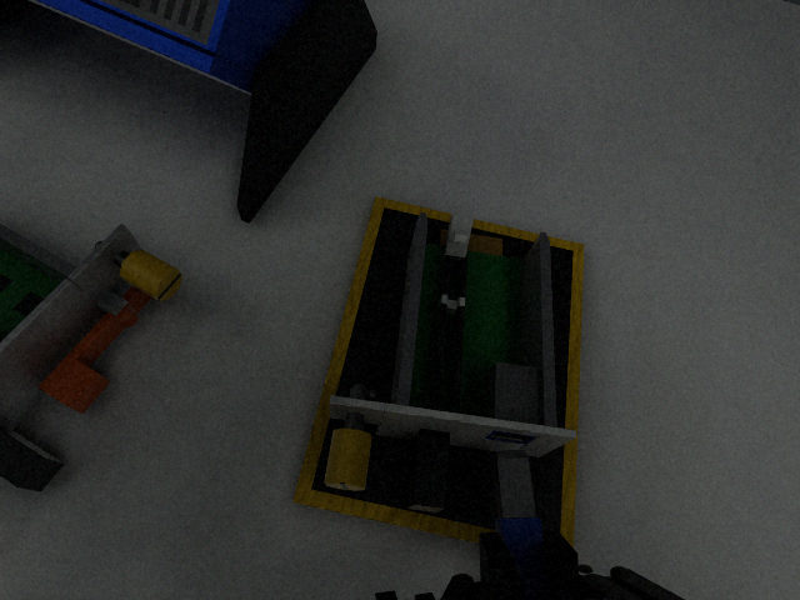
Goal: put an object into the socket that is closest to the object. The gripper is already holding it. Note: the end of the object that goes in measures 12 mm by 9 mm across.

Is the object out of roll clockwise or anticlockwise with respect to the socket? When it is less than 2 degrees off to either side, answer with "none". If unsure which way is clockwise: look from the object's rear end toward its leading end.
anticlockwise

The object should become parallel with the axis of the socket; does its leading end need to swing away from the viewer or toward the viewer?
away

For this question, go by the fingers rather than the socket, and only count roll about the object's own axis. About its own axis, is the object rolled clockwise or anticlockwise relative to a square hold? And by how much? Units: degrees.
0.3 degrees clockwise

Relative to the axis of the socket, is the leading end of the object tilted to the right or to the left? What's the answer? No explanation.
left

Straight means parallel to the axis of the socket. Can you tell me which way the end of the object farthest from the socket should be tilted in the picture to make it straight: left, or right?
Left

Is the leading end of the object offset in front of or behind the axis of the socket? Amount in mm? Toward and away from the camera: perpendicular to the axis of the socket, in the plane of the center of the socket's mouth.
3.3 mm in front

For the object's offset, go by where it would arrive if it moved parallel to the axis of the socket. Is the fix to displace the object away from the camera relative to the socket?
Yes

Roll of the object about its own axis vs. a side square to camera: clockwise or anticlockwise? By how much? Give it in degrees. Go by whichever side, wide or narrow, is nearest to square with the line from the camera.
13.1 degrees clockwise

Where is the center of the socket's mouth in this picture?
(510, 438)

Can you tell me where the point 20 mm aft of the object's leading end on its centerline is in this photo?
(515, 509)

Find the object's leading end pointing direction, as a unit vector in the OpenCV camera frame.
[-0.03, -0.91, 0.42]

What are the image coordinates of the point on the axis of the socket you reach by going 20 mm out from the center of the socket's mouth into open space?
(510, 492)

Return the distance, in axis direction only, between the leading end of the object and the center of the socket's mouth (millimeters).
6.0

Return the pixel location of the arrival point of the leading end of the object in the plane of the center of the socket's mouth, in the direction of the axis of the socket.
(509, 435)
